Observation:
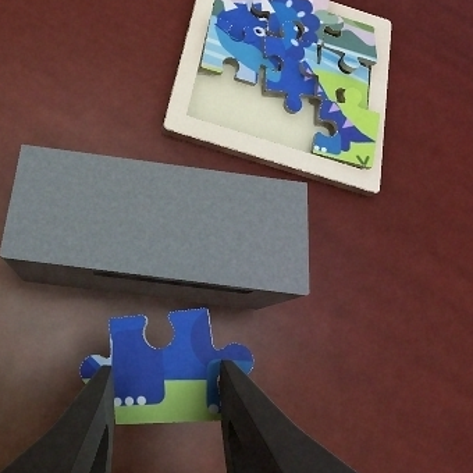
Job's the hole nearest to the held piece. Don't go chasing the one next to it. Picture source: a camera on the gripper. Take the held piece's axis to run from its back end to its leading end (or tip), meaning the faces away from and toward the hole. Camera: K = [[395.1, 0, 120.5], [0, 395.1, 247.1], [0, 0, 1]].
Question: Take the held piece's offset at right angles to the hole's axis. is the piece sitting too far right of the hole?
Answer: no

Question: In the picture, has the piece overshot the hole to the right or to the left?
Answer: It has overshot to the left.

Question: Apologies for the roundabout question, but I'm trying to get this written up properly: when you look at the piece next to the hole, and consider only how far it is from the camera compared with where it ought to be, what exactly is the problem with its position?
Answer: It's too close to the camera

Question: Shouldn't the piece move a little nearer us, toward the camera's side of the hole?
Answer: No

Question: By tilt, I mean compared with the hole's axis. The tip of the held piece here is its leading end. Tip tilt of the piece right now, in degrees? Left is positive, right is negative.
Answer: +10°
